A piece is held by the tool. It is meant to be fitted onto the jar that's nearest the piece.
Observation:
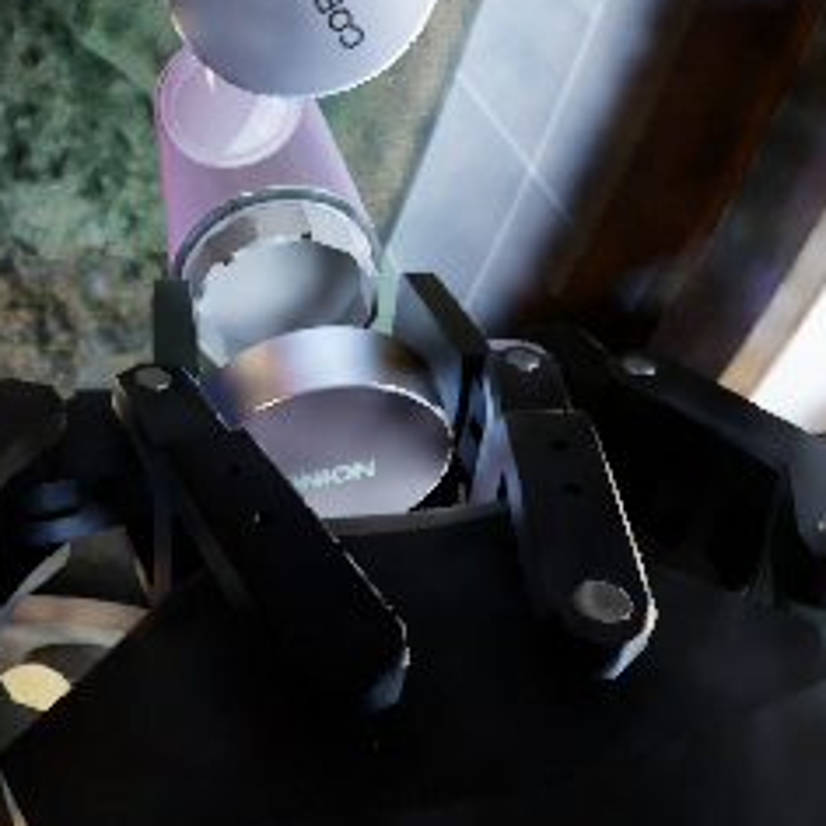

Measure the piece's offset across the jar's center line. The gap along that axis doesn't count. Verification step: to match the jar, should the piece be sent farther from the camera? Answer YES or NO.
NO
